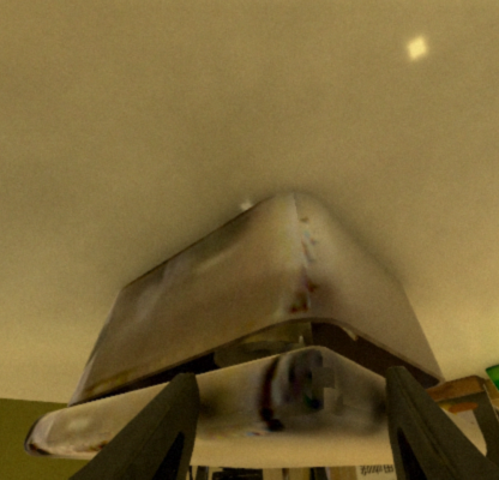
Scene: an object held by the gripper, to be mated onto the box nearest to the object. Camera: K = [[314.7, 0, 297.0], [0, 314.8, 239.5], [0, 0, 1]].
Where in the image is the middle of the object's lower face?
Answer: [271, 417]
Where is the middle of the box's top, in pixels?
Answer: [271, 396]
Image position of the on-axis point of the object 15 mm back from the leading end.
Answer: [270, 446]
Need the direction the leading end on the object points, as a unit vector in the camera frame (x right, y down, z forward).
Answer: [0.00, -0.79, 0.62]
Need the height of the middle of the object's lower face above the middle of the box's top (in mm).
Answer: 12
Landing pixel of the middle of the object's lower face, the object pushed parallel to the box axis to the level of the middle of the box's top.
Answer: [271, 395]
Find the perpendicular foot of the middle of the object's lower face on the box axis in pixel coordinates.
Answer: [271, 418]
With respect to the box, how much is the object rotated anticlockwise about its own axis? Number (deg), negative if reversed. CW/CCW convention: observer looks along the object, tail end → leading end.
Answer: 0.5
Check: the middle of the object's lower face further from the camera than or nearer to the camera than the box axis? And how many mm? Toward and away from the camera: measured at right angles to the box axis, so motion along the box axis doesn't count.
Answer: Can't tell exactly from this view: somewhere between 16 mm nearer and 1 mm nearer. I'd look again from closer, or from another side.
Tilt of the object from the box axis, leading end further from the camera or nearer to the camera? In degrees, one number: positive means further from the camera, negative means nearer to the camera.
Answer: 0.0
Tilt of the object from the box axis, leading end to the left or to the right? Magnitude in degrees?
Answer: 5.0 deg right
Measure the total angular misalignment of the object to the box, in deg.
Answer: 5.0
